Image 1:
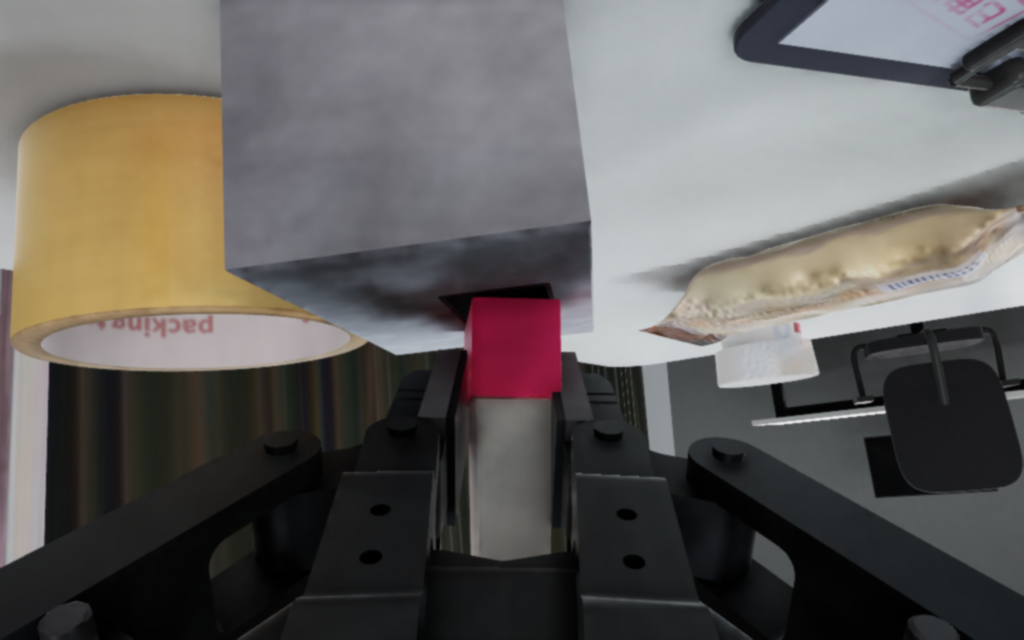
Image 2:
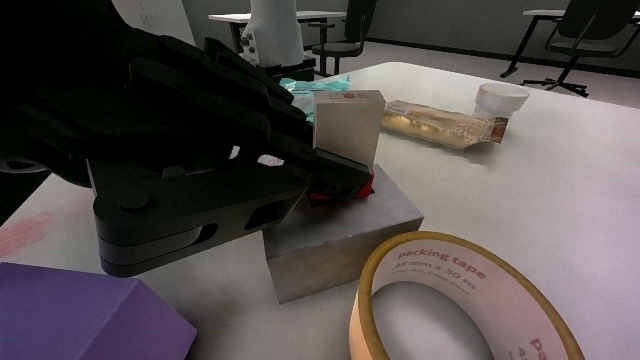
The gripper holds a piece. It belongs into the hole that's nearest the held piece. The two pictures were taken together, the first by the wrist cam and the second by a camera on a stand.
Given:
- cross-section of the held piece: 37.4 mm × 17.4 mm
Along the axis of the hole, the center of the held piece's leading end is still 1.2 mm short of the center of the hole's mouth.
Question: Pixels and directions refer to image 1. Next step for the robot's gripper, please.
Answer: Swing the piece's back end 6° right, pivoting on its leading end. Roll it 13° counterclockwise, as seen from its back end. Then guide it straight in.
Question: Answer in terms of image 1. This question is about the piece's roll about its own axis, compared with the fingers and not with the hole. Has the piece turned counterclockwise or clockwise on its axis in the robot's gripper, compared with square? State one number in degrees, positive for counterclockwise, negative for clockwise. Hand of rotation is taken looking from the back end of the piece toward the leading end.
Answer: -6
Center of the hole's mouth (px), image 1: x=507, y=312
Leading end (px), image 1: x=507, y=317
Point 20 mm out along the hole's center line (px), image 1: x=516, y=402
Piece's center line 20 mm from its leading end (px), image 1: x=507, y=407
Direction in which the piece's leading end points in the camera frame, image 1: [0.00, -0.98, 0.20]
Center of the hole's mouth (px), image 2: x=338, y=189
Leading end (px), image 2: x=338, y=188
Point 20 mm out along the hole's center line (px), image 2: x=340, y=165
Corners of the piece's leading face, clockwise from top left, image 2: x=310, y=179, x=363, y=177, x=369, y=196, x=311, y=199
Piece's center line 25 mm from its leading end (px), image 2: x=341, y=159
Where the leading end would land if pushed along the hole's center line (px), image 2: x=338, y=189
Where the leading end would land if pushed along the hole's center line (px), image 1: x=506, y=311
